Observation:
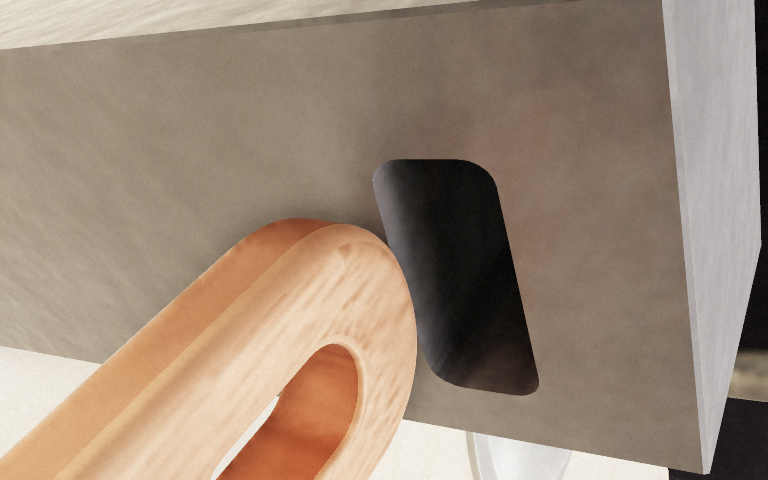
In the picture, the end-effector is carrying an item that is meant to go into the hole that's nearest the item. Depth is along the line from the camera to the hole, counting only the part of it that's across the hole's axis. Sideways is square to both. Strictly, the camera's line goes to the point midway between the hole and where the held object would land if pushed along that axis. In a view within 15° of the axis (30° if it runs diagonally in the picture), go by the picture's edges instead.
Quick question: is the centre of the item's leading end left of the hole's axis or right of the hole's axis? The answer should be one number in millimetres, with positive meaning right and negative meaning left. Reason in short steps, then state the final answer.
Leading end at [378, 279], hole at [457, 285]
Gap along the axis ≈ 2.1 mm
Pushed straight in, it lands at [388, 266]
Its miss has a component of 67.9 px left
Scale that way ≈ 10.45 px/mm
Offset = 67.9 / 10.45 = 6.5 mm
Answer: -6.5
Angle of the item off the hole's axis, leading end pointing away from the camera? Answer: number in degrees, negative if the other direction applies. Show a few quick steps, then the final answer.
If it were straight, the item would be seen about 49° from end-on
It's seen about 53° from end-on
Its rear end leans 53 - 49 = 4° away from the camera, so its leading end points towards the camera
Answer: -4
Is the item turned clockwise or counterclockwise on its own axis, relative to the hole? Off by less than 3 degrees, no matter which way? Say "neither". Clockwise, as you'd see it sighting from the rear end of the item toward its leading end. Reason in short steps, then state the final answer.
Across its leading end, its midline runs from [341, 272] to [417, 286]
Matched to the hole, that would run from [342, 273] to [417, 285]
So it's rolled about 1° clockwise
Answer: neither
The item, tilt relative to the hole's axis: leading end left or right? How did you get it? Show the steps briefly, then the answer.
Leading end at [378, 279]
10 mm back along its center line: [319, 347]
If it were straight, that would be at [327, 348]
The difference has a component of 8.2 px left
At about 11.38 px/mm, that's 8.2 / 11.38 = 0.7 mm
Its rear end leans asin(0.7 / 10) = 4° that way, so its leading end points right
Answer: Right
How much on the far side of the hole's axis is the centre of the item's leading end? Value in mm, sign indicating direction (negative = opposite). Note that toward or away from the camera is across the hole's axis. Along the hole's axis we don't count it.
3.2
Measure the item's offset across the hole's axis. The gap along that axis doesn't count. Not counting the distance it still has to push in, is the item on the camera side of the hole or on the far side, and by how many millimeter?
On the far side, 3.2 mm.
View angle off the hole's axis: 46 degrees
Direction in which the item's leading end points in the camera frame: [0.52, -0.57, 0.64]
